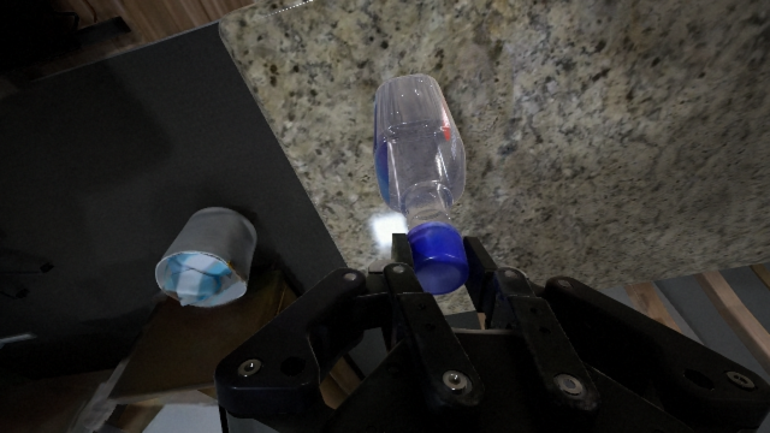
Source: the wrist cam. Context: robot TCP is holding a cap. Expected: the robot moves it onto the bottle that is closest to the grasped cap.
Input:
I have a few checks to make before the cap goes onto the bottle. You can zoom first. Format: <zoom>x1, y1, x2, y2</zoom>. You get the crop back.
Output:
<zoom>360, 190, 500, 330</zoom>
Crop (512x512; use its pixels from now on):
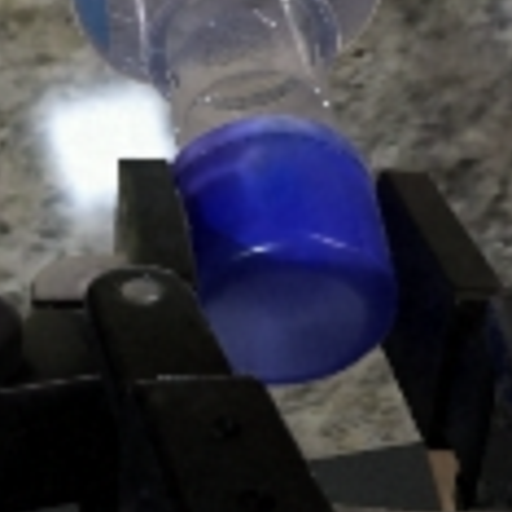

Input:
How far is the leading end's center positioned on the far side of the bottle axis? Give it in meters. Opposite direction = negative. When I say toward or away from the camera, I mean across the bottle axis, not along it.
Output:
-0.0024

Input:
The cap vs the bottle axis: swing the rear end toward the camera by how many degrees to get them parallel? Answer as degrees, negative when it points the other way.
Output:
-1

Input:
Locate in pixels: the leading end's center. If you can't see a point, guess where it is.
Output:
(264, 195)

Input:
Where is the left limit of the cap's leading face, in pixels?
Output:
(159, 212)

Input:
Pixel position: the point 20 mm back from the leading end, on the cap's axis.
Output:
(282, 303)

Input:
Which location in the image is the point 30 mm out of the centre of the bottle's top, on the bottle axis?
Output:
(280, 275)

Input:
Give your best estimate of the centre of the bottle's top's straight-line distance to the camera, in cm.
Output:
18.5 cm

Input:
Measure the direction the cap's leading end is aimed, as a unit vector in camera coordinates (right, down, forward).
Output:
[0.00, -0.64, 0.77]

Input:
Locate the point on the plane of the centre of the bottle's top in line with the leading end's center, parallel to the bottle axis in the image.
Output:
(250, 116)
